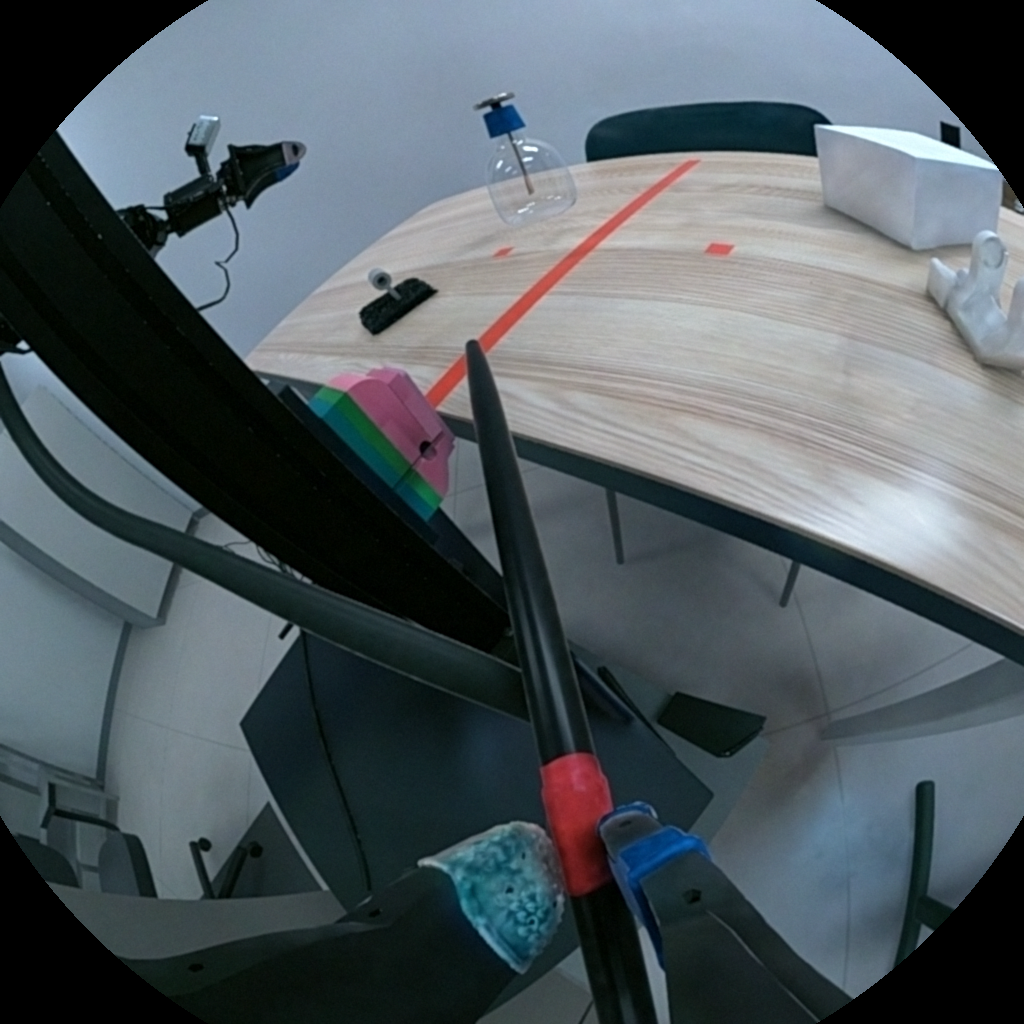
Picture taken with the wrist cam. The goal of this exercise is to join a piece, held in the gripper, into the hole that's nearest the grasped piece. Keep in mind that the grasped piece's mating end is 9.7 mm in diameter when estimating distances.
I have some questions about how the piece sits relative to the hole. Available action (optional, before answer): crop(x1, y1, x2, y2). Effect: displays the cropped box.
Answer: crop(360, 220, 560, 420)
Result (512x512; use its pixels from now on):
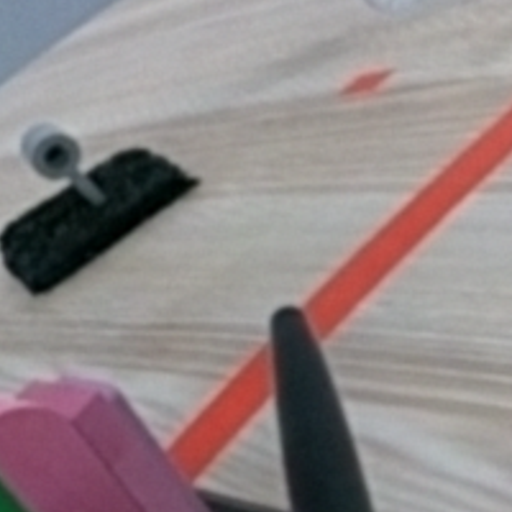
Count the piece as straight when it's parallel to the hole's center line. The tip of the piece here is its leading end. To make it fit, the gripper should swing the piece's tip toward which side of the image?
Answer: Left
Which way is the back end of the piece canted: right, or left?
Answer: It's canted left.
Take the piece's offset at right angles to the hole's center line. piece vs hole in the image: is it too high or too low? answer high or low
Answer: high
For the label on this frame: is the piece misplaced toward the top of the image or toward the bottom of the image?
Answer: Top
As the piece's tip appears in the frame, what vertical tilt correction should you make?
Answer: Tip tilted down
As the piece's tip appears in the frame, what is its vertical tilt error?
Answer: Tip tilted up
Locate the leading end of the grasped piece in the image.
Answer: (287, 317)
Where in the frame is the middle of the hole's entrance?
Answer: (56, 157)
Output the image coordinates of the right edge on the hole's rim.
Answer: (70, 154)
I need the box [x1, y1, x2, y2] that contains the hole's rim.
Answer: [43, 144, 70, 170]
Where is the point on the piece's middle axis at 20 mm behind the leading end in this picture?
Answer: (299, 368)
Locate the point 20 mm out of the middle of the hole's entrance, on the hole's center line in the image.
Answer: (65, 164)
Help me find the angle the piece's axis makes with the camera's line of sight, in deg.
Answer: 27
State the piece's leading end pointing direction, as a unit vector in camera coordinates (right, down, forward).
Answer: [-0.17, -0.76, 0.63]
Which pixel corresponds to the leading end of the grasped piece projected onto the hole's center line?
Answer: (267, 352)
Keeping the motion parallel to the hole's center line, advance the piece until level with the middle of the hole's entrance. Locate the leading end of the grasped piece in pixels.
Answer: (66, 139)
